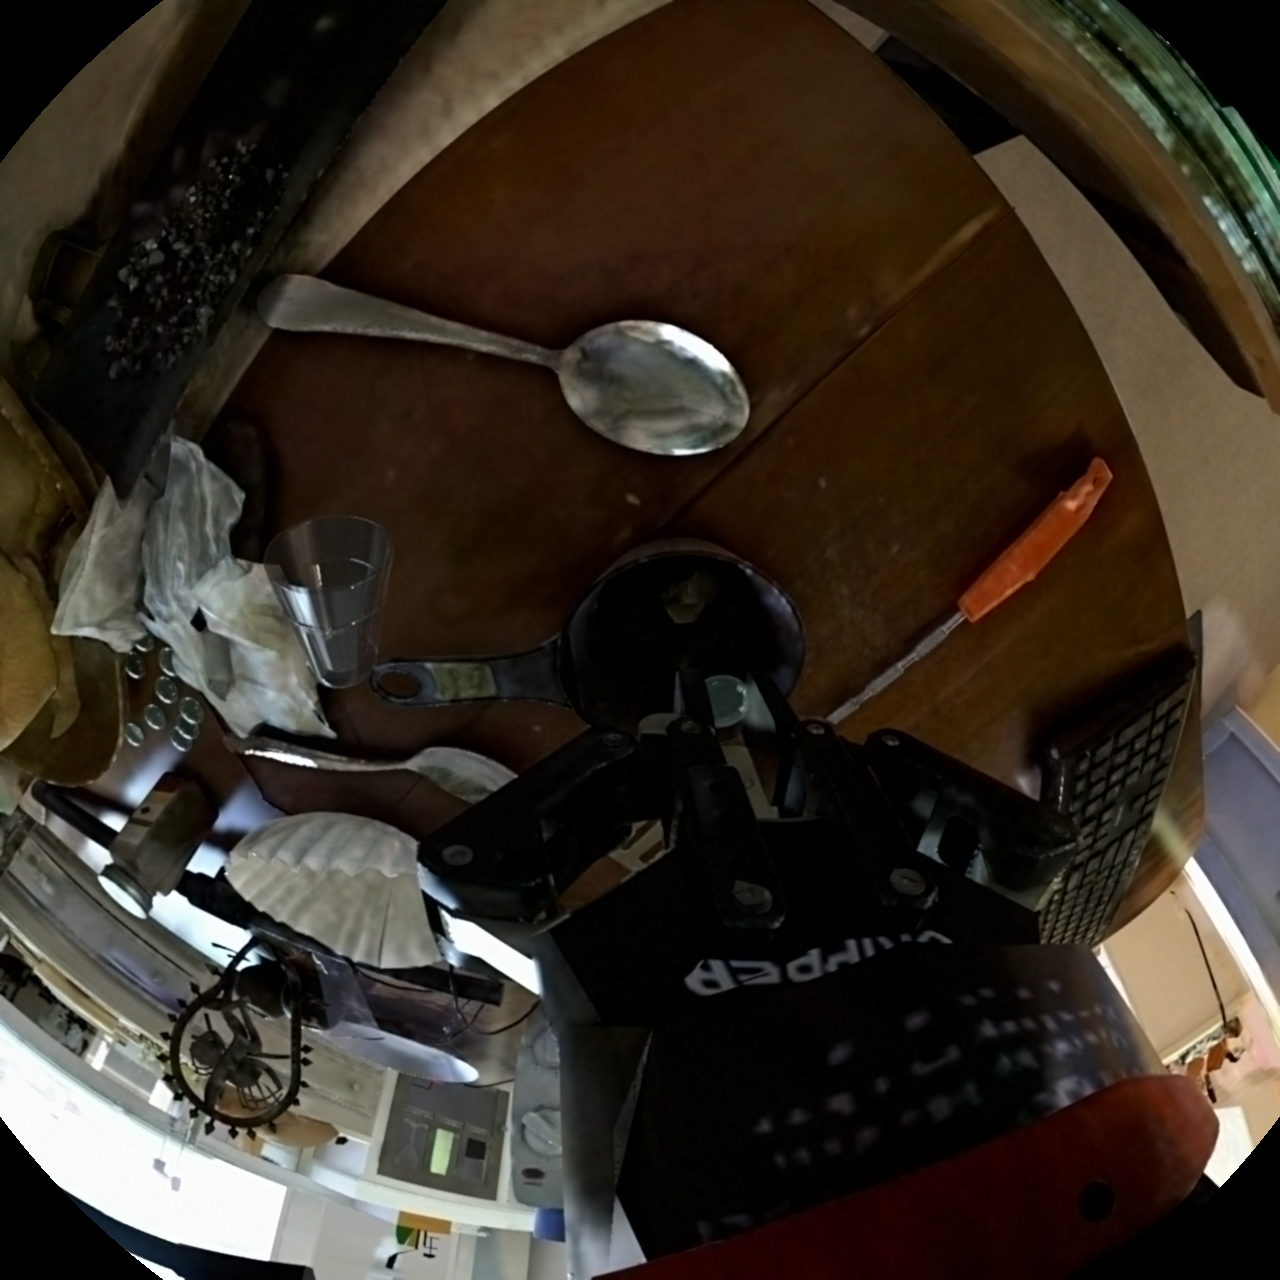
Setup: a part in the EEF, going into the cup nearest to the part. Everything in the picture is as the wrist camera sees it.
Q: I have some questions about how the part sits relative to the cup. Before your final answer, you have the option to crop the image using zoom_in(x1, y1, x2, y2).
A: zoom_in(400, 430, 920, 950)
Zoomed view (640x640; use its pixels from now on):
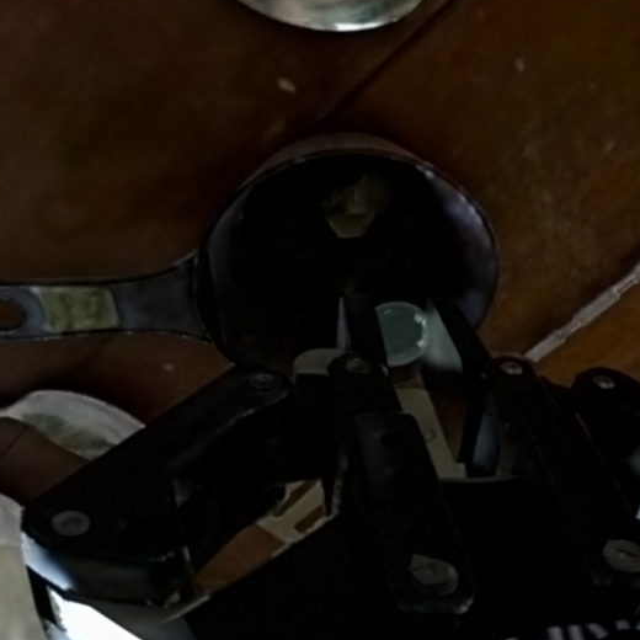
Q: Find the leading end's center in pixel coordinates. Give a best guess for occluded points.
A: (393, 325)
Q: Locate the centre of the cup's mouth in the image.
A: (349, 290)
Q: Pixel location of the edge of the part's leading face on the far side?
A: (395, 351)
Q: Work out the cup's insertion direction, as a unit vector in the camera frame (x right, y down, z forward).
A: [0.02, -0.50, 0.87]
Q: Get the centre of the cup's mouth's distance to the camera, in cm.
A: 19.4 cm
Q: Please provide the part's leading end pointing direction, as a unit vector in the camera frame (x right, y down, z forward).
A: [0.00, -0.56, 0.83]
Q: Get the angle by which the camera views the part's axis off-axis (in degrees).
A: 40°
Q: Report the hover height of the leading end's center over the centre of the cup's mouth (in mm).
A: 21.6 mm
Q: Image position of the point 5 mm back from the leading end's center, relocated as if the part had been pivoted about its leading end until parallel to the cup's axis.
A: (395, 337)
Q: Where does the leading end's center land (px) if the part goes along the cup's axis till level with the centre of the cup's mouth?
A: (385, 281)
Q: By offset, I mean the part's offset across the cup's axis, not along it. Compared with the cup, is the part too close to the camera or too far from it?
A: Too close
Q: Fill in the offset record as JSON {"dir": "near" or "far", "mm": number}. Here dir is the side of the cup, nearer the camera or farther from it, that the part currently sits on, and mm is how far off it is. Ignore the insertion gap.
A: {"dir": "near", "mm": 1.3}
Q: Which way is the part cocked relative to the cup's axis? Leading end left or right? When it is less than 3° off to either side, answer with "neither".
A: neither
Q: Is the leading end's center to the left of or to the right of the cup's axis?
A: right
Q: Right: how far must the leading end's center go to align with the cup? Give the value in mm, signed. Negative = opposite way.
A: -10.5
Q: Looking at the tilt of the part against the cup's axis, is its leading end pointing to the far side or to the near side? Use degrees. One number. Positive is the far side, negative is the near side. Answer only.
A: -4
